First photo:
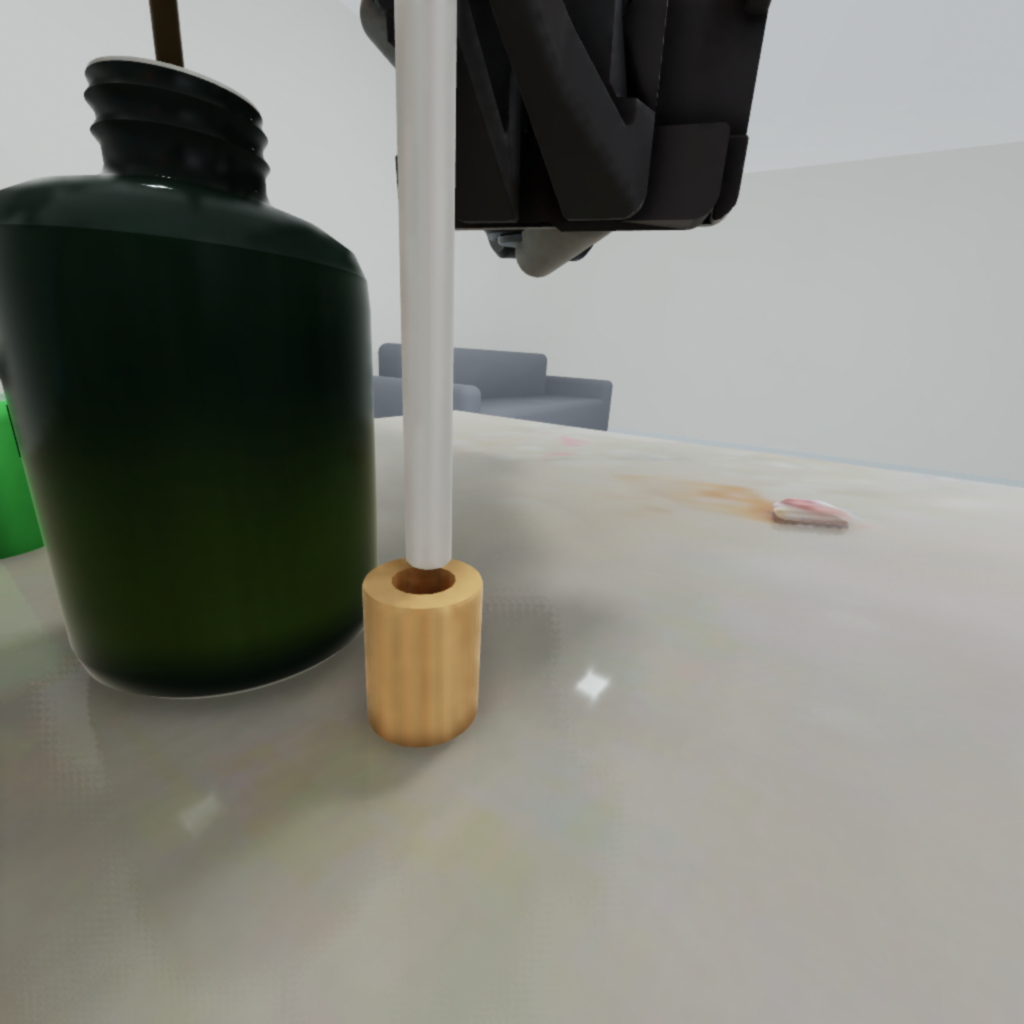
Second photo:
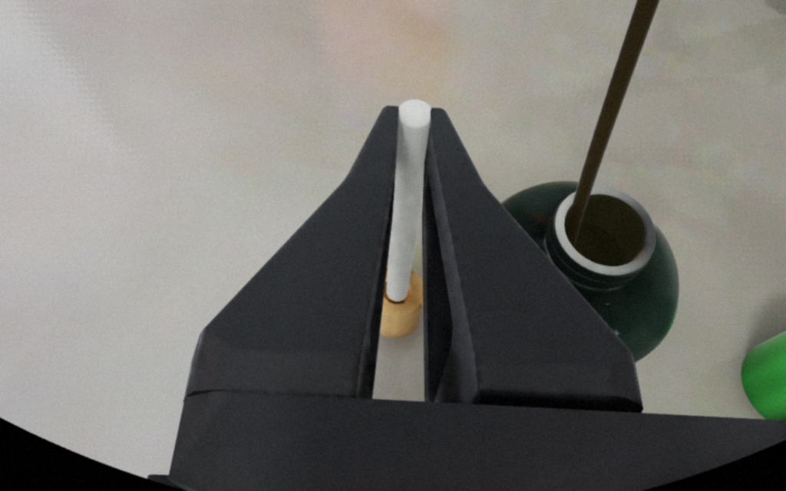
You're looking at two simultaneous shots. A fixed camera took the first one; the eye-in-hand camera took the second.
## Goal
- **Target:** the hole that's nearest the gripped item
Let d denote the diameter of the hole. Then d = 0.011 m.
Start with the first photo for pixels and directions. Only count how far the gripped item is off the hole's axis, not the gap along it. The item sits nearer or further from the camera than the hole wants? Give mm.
Further, 1.6 mm.
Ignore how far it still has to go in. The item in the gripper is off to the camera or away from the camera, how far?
Away from the camera, 1.6 mm.
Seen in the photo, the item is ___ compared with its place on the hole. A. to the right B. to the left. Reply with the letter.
A
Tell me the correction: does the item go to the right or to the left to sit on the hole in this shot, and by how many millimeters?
To the left, 0.8 millimeters
